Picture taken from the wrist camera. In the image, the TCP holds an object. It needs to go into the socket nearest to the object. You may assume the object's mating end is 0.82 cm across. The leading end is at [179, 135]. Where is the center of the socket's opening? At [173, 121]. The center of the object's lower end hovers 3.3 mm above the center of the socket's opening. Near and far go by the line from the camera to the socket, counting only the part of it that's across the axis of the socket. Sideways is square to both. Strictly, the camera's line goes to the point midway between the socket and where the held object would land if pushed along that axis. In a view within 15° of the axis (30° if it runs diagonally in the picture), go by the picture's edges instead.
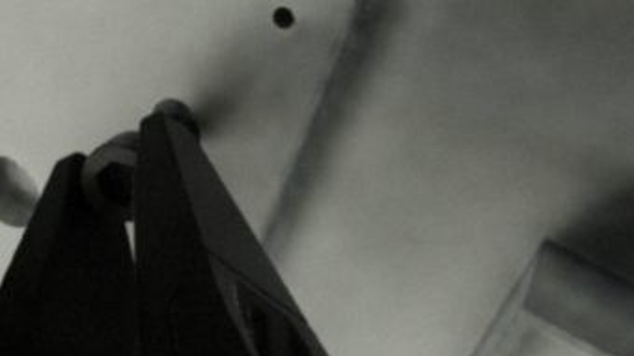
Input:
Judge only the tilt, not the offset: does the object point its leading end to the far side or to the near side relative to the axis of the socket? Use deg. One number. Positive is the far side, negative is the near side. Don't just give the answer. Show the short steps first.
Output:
Leading end at [179, 135]
20 mm back along its center line: [137, 168]
If it were straight, that would be at [121, 184]
The difference has a component of 20.2 px to the near side
At about 4.52 px/mm, that's 20.2 / 4.52 = 4.5 mm
Its rear end leans asin(4.5 / 20) = 13° that way, so its leading end points to the far side
Final answer: 13
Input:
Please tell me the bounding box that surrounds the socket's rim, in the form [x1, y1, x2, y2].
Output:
[153, 99, 194, 143]
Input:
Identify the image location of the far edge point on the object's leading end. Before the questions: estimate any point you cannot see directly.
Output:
[163, 148]
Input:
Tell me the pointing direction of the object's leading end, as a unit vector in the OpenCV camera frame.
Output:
[0.31, -0.24, 0.92]
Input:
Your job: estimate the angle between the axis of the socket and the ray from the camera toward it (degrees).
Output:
38
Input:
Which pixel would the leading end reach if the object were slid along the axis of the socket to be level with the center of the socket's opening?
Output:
[187, 127]
